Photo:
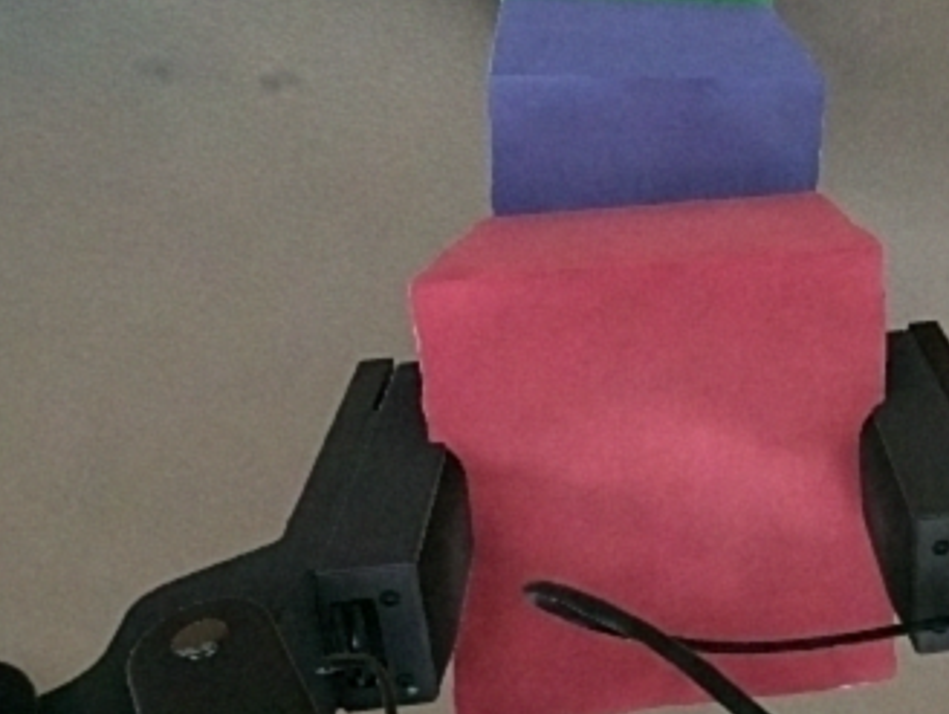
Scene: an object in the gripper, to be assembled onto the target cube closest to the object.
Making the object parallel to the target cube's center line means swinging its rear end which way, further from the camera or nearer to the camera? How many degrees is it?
Further, 17°

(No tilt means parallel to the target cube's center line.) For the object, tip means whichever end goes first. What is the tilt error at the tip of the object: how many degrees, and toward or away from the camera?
17° away from the camera

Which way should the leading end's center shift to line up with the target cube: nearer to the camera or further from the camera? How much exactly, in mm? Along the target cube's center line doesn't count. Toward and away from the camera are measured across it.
Nearer, 21.4 mm

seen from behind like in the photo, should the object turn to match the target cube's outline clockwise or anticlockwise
clockwise

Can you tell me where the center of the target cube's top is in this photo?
(656, 231)

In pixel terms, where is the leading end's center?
(664, 360)

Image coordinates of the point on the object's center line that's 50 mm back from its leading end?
(668, 469)

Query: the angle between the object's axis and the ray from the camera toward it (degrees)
17°

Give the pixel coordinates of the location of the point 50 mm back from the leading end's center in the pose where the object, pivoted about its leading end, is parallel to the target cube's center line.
(695, 556)

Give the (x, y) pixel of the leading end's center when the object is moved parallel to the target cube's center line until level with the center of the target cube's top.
(659, 331)
